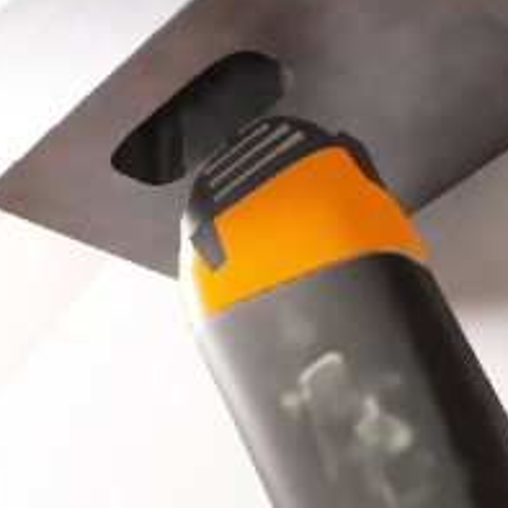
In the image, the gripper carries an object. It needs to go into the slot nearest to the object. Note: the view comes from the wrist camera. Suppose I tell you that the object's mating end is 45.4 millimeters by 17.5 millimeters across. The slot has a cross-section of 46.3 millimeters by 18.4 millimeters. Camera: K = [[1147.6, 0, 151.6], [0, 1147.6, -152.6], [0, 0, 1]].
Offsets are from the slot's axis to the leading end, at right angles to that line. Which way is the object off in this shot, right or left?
It's off to the right.
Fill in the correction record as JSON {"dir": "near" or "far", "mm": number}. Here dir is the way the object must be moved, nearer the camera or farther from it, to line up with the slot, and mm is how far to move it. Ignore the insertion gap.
{"dir": "near", "mm": 3.6}
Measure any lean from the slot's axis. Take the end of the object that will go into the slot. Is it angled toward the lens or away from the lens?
Away from the lens
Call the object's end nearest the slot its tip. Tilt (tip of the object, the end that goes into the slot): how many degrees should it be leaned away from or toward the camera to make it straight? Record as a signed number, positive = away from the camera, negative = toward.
-1.7°
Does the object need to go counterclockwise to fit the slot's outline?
Yes
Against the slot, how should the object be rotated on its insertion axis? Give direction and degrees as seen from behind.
Anticlockwise 9.1°
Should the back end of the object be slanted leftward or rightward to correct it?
It should be slanted leftward.
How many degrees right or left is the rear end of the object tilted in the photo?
12.5° right.
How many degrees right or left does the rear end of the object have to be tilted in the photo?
12.5° left.
